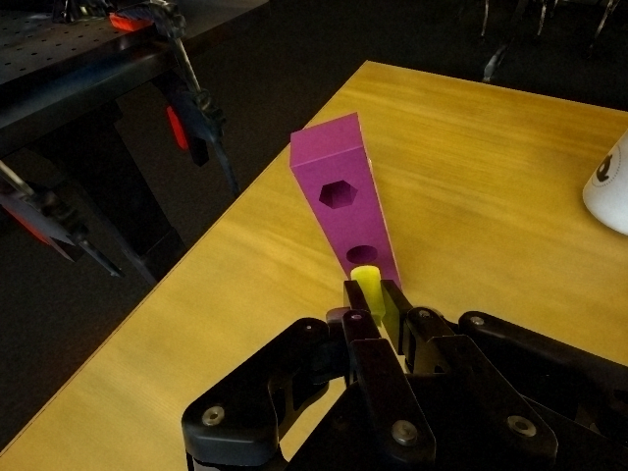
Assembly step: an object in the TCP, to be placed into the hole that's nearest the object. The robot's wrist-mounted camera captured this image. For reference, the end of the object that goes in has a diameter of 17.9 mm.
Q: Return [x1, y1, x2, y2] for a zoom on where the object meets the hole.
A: [290, 230, 400, 340]
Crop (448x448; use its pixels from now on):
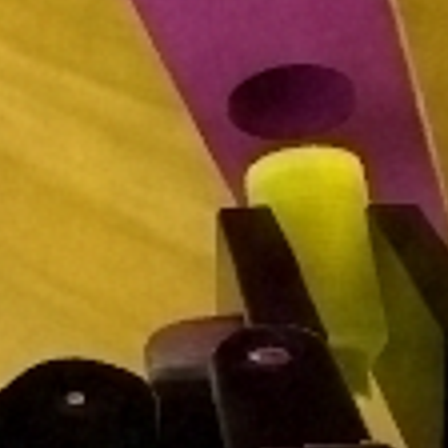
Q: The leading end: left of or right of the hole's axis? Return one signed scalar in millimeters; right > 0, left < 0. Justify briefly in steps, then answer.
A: Leading end at x=303, y=172, hole at x=292, y=103
Gap along the axis ≈ 12.6 mm
Pushed straight in, it lands at x=292, y=97
Its miss has a component of 1.5 px right
Scale that way ≈ 6.98 px/mm
Offset = 1.5 / 6.98 = 0.2 mm
Answer: 0.2
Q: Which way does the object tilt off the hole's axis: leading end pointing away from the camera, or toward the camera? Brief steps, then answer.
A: If it were straight, the object would be seen about 59° from end-on
It's seen about 65° from end-on
Its back end leans 65 - 59 = 6° away from the camera, so its leading end points toward the camera
Answer: toward
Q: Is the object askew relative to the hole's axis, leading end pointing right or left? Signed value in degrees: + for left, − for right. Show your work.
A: Leading end at x=303, y=172
20 mm back along its center line: x=322, y=311
If it were straight, that would be at x=322, y=305
The difference has a component of 1.4 px left
At about 7.84 px/mm, that's 1.4 / 7.84 = 0.2 mm
Its back end leans asin(0.2 / 20) = 1° that way, so its leading end points right
Answer: -1
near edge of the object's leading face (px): x=299, y=146
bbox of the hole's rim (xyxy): [225, 64, 358, 140]
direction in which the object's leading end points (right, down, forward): [-0.03, -0.84, 0.54]
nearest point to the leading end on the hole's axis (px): x=302, y=178
